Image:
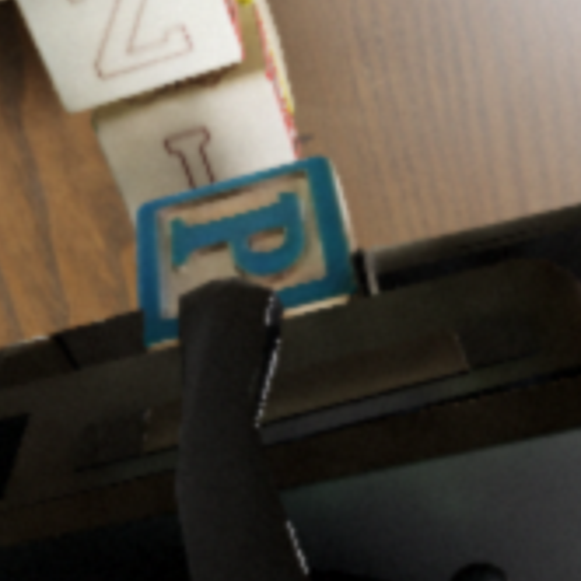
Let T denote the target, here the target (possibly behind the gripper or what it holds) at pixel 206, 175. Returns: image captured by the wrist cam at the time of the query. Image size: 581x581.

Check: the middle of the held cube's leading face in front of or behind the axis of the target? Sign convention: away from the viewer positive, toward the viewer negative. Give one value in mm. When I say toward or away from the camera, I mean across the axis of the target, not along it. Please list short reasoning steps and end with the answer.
Leading end at (257, 248), target at (206, 175)
Gap along the axis ≈ 19.7 mm
Pushed straight on, it lands at (248, 180)
Its miss has a component of 10.0 px away from the viewer
Scale that way ≈ 5.15 px/mm
Offset = 10.0 / 5.15 = 1.9 mm
So: 1.9
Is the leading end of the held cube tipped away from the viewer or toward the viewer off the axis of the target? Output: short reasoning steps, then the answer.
If it were straight, the held cube would be seen about 35° from end-on
It's seen about 43° from end-on
Its rear end leans 43 - 35 = 8° away from the viewer, so its leading end points toward the viewer
So: toward
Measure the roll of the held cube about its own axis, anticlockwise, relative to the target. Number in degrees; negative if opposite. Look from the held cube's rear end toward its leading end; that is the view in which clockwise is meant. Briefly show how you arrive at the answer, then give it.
Across its leading end, its midline runs from (166, 272) to (350, 223)
Matched to the target, that would run from (166, 272) to (350, 223)
So it's rolled about 0°
So: 0
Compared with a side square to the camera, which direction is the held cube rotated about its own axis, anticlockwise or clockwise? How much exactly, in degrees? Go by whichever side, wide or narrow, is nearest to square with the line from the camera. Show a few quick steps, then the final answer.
Across its leading end, its midline runs from (166, 272) to (350, 223)
Square to the camera, that would run from (162, 261) to (352, 235)
So it's rolled about 10° anticlockwise
So: anticlockwise, 10°
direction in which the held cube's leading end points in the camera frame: [-0.07, -0.63, 0.77]
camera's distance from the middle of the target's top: 20.7 cm
